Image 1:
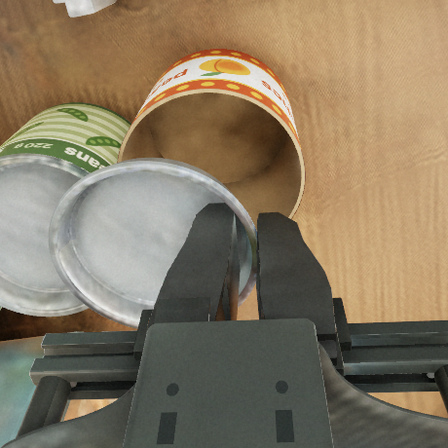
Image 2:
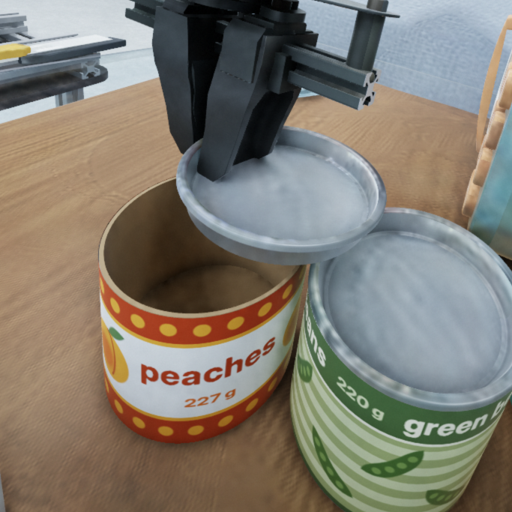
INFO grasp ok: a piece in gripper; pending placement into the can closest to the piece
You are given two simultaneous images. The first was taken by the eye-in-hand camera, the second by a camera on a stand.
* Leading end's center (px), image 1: [159, 235]
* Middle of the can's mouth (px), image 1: [210, 177]
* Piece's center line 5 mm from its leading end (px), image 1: [156, 246]
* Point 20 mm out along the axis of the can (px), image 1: [206, 209]
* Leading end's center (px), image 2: [283, 195]
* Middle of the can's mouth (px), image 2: [215, 227]
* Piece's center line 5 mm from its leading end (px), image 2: [286, 182]
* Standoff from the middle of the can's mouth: 14.9 mm
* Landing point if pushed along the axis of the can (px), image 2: [278, 230]
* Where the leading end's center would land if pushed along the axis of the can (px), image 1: [166, 210]

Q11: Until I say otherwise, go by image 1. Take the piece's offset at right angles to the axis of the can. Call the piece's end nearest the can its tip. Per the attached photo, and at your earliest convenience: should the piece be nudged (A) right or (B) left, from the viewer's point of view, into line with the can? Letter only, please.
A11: A

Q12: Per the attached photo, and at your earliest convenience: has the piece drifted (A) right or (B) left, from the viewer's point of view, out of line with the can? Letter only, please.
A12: B

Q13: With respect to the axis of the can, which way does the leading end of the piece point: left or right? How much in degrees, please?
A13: 0°

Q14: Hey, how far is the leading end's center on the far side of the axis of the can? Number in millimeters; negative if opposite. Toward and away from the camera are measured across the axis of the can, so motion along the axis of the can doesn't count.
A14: 16.7

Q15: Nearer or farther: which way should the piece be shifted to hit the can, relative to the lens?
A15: Nearer

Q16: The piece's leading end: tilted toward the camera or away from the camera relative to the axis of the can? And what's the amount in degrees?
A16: Toward, 5°

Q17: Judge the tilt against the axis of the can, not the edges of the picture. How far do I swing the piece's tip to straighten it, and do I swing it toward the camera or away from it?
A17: 5°, away from the camera

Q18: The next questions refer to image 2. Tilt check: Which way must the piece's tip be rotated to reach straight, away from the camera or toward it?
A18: The tip must be rotated 2° away from the camera.
